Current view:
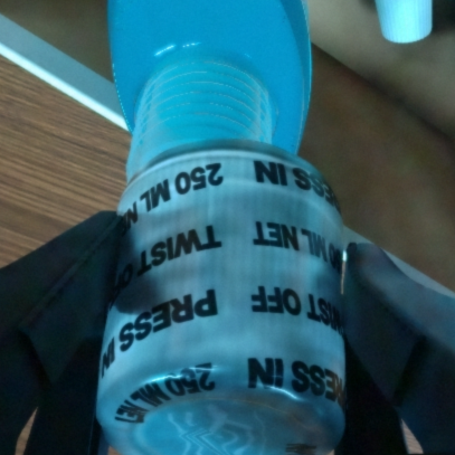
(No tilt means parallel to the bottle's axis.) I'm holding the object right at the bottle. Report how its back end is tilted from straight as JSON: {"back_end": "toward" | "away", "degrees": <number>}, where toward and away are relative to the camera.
{"back_end": "away", "degrees": 13}

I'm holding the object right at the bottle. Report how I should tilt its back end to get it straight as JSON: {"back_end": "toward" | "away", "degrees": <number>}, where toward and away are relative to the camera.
{"back_end": "toward", "degrees": 13}

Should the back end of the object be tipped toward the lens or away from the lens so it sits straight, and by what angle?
Toward the lens, 13°

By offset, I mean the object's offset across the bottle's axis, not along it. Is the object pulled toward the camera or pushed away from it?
pulled

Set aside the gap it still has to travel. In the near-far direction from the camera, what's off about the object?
It's too near the camera.

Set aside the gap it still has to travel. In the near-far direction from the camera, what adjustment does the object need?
Move it farther from the camera.

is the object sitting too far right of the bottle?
yes

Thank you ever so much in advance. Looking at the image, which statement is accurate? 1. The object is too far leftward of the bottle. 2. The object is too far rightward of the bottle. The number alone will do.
2
